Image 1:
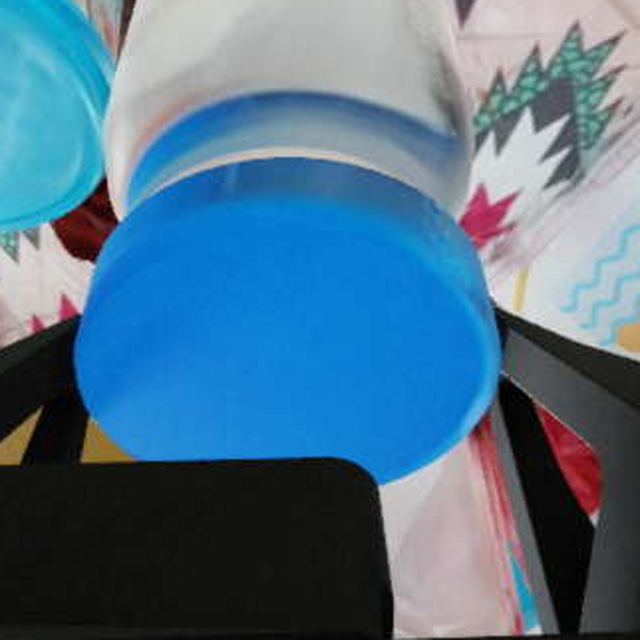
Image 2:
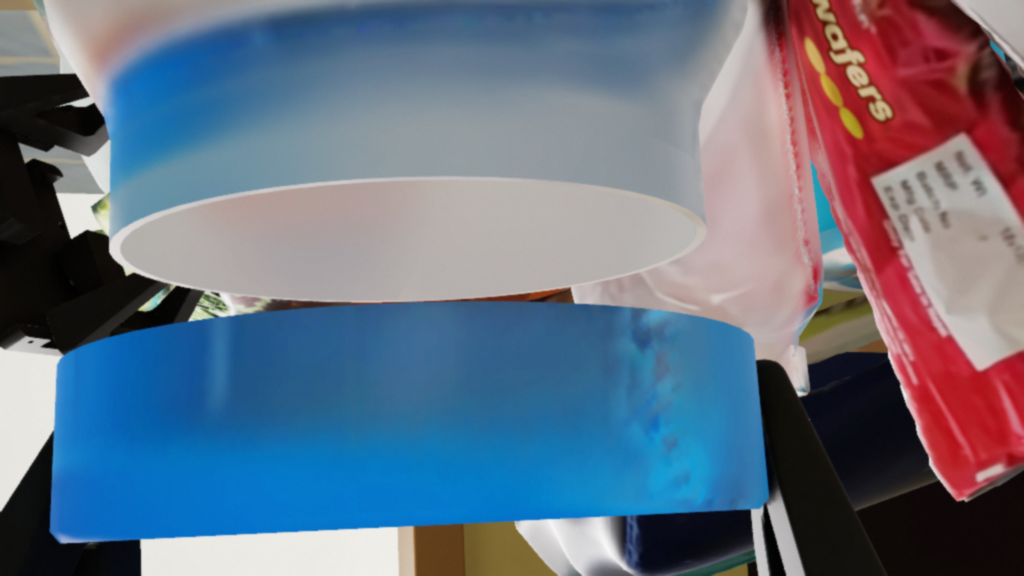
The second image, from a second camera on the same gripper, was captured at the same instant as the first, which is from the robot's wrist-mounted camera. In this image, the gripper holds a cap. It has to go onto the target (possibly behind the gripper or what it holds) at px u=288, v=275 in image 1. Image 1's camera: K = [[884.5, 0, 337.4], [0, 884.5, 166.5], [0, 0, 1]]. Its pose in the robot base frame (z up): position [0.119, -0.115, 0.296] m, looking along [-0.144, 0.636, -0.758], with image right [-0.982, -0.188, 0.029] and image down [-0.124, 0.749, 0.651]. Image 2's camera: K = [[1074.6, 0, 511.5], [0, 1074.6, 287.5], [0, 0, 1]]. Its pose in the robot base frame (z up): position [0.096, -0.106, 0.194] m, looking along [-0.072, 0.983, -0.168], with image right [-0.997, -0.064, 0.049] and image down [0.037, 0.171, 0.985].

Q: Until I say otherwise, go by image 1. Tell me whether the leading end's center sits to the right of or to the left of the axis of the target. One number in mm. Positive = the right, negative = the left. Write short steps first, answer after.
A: Leading end at (290, 312), target at (288, 275)
Gap along the axis ≈ 14.8 mm
Pushed straight on, it lands at (291, 257)
Its miss has a component of 2.4 px to the right
Scale that way ≈ 4.68 px/mm
Offset = 2.4 / 4.68 = 0.5 mm
Answer: 0.5
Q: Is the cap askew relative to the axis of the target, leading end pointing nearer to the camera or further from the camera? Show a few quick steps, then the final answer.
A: If it were straight, the cap would be seen about 50° from end-on
It's seen about 47° from end-on
Its tail end leans 50 - 47 = 3° nearer to the camera, so its leading end points further from the camera
Answer: further
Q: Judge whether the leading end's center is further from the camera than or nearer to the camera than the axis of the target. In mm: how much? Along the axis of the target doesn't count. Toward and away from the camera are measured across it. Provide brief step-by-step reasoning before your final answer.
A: Image 1: leading end at (290, 312), target at (288, 275)
Image 2: leading end at (416, 369), target at (415, 255)
Let g be the gap along the axis, d the offset away from image 1's camera, and s the offset to the right in image 1
s ≈ 0.5 mm
In image 1 it looks 7.2 mm out along the axis: 0.74 g + 0.67 d = 7.2
In image 2 it looks 13.4 mm out along the axis: 0.98 g + 0.2 d - 0.03 s = 13.4
Solving: g = 14.8 mm, d = -5.6 mm
Answer: nearer, 5.6 mm
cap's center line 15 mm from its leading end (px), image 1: (290, 372)
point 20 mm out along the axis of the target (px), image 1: (287, 350)
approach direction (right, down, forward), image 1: [-0.03, -0.65, 0.76]
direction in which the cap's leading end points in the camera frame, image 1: [-0.03, -0.62, 0.79]
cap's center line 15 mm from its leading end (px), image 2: (420, 498)
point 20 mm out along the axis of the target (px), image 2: (421, 415)
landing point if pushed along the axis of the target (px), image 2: (412, 246)
